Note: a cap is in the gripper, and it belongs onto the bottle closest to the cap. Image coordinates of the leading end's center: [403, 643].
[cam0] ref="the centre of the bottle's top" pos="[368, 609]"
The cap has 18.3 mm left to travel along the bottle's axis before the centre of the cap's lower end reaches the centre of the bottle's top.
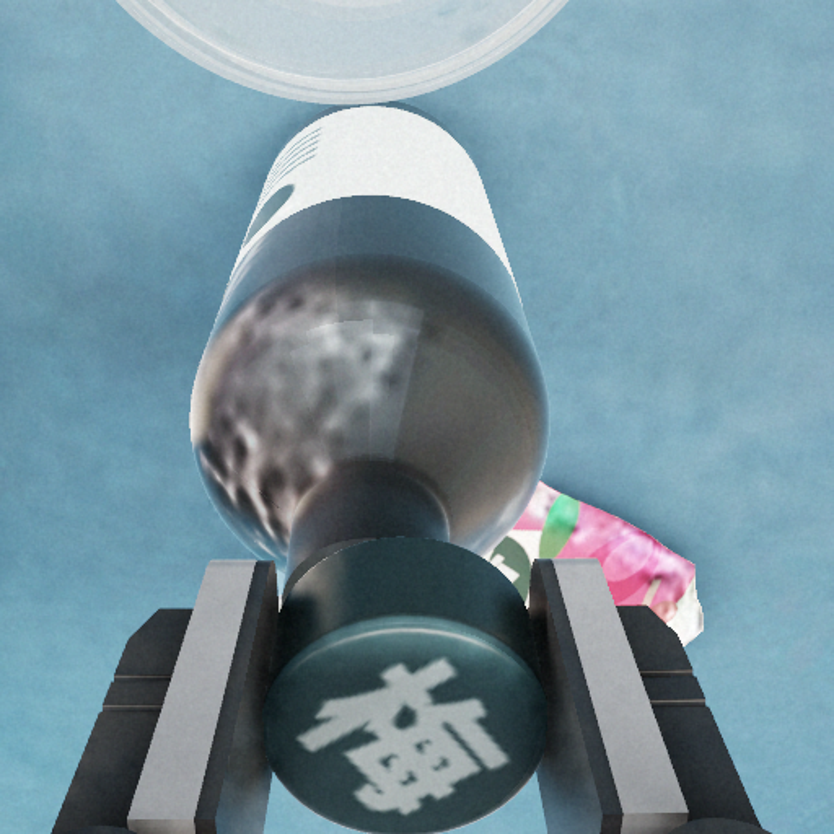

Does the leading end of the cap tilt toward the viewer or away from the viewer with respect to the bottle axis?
away
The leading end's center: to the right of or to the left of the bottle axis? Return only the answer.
right
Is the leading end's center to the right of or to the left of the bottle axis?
right
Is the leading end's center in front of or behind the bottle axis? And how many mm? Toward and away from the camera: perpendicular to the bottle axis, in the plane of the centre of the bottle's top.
in front, 10.4 mm
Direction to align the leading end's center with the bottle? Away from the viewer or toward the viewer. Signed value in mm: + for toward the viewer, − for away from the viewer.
-10.4
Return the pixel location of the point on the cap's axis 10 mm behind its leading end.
[405, 705]
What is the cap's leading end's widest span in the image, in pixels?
257 px
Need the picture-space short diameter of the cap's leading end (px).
204 px
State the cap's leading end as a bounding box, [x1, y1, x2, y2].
[274, 535, 531, 740]
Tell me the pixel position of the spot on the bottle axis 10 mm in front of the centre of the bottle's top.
[367, 660]
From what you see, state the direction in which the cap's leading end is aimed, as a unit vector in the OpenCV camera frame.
[-0.02, -0.44, 0.90]
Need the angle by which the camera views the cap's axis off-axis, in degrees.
39°
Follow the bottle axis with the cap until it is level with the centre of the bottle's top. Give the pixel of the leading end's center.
[401, 547]
